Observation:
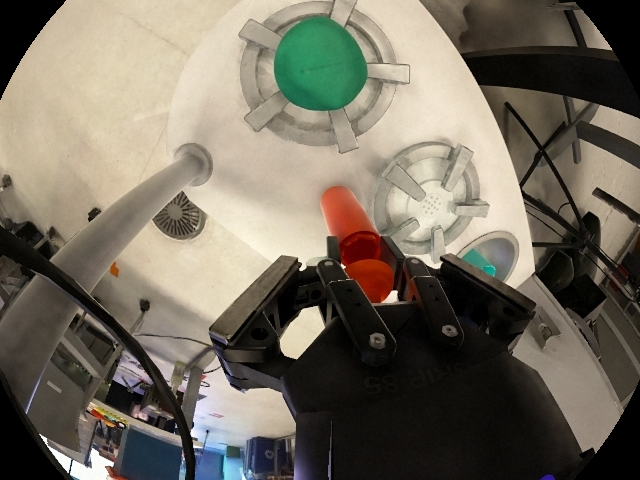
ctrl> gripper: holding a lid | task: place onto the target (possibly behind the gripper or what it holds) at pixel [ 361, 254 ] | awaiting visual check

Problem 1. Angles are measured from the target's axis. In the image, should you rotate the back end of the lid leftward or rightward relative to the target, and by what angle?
Rightward, 3.1°

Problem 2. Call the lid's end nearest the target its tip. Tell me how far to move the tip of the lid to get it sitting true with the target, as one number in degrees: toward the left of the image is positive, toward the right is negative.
3.1°

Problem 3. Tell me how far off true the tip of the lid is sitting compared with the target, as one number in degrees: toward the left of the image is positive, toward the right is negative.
-3.1°

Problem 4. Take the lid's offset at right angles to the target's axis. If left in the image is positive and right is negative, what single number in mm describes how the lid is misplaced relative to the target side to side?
+3.0 mm

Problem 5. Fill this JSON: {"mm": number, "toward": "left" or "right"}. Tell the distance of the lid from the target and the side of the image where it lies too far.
{"mm": 3.0, "toward": "left"}

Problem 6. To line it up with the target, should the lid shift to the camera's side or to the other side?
the other side

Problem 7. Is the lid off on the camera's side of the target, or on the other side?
the camera's side
